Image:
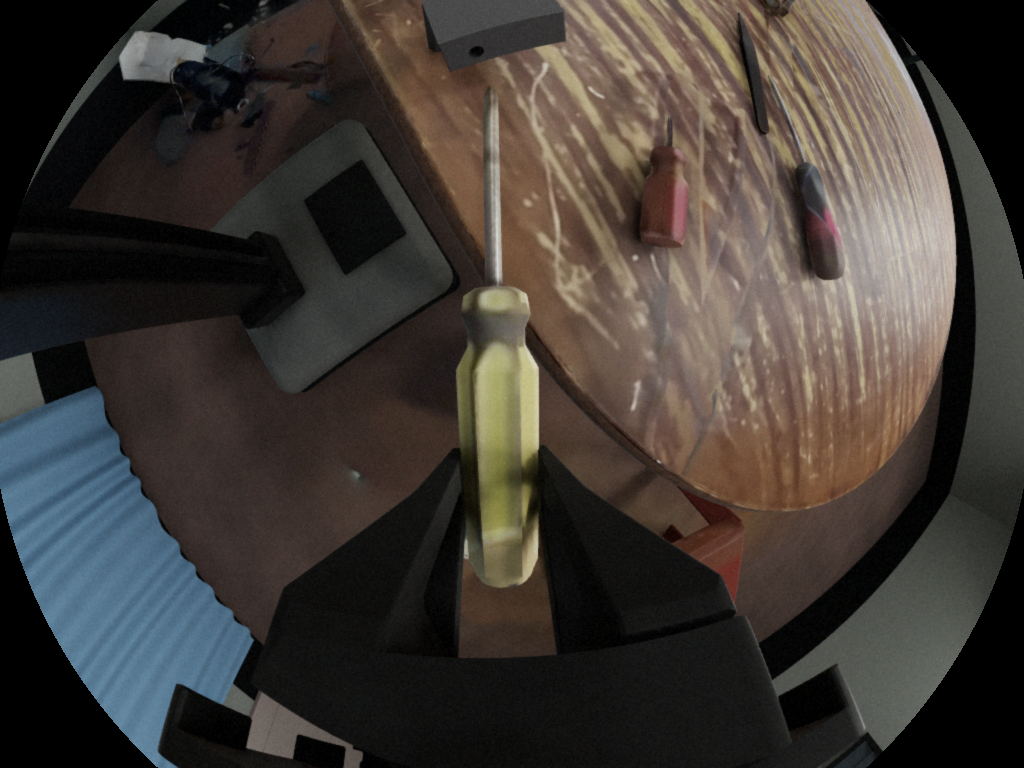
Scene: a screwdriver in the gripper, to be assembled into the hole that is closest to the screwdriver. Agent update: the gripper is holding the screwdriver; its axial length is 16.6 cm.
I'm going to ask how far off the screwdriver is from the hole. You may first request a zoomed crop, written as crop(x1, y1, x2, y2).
crop(390, 0, 570, 180)
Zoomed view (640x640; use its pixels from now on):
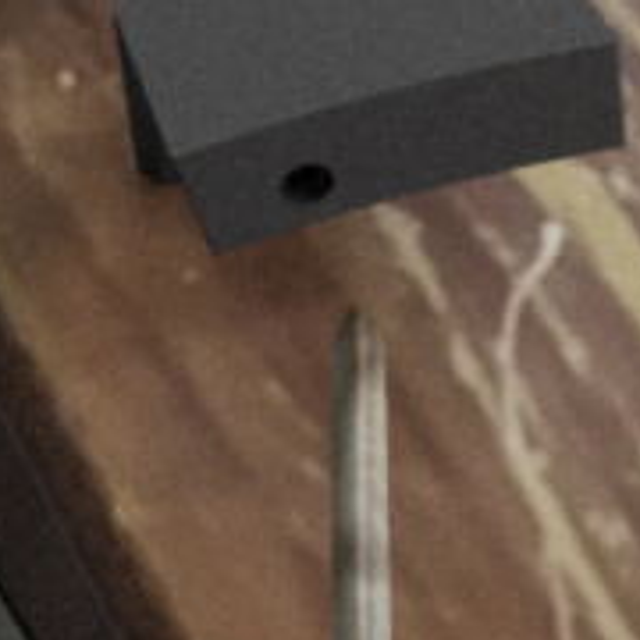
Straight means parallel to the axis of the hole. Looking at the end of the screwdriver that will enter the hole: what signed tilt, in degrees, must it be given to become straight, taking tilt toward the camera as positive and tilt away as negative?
-8.3°
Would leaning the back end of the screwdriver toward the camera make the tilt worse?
No
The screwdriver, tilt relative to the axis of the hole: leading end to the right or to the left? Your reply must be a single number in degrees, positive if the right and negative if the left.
17.2
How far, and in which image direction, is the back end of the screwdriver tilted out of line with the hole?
17.2° to the left
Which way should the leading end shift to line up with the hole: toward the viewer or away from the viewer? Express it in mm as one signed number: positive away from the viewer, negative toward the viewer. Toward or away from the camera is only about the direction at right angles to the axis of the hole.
2.3
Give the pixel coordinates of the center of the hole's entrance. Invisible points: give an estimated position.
(307, 184)
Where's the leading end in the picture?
(357, 307)
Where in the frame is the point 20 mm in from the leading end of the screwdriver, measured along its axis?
(357, 478)
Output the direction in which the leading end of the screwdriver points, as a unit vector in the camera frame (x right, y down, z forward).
[-0.02, -0.99, -0.17]
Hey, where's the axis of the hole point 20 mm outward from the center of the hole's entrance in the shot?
(355, 285)
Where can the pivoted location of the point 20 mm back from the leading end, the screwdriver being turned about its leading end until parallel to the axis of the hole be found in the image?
(417, 444)
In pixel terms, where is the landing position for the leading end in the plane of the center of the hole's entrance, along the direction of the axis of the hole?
(293, 172)
